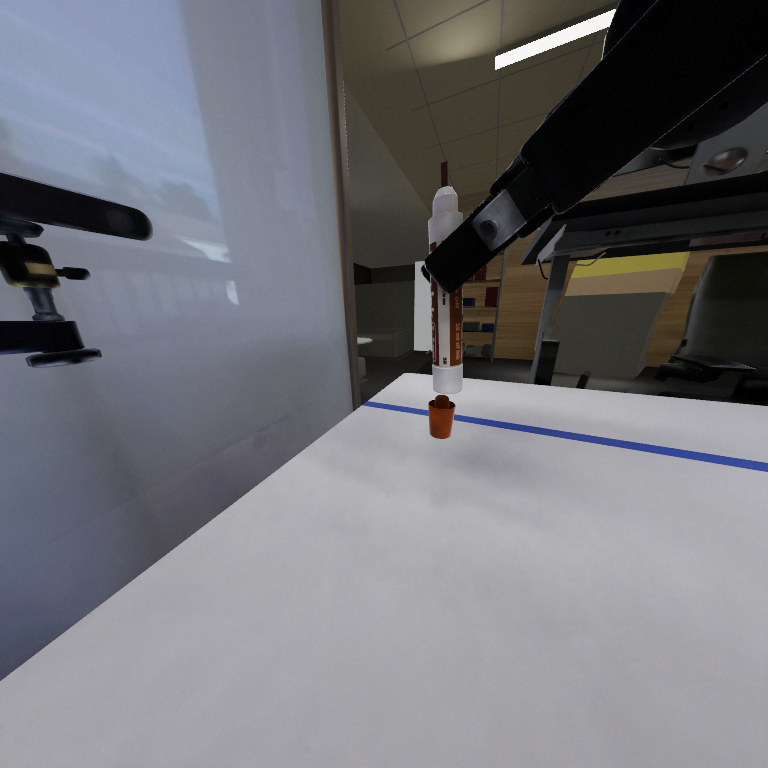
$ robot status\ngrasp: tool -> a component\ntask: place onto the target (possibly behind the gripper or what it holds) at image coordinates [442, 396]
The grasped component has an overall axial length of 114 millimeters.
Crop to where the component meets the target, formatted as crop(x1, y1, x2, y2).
crop(380, 320, 480, 420)
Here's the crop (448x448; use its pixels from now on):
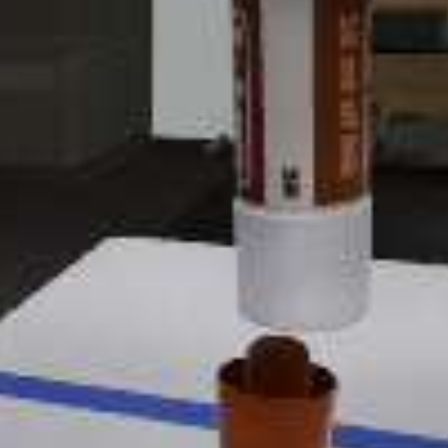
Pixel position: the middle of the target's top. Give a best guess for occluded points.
[278, 342]
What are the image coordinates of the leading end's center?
[303, 310]
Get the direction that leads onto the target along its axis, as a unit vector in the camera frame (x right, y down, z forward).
[0.02, 0.95, 0.31]
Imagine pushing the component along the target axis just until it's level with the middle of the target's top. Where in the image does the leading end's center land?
[299, 362]
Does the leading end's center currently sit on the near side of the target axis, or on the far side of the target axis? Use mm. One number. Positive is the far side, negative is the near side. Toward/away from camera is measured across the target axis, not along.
-7.3
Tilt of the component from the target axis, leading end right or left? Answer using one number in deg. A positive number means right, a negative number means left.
4
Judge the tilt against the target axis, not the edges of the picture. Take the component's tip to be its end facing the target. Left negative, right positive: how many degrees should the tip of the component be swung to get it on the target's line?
-4°
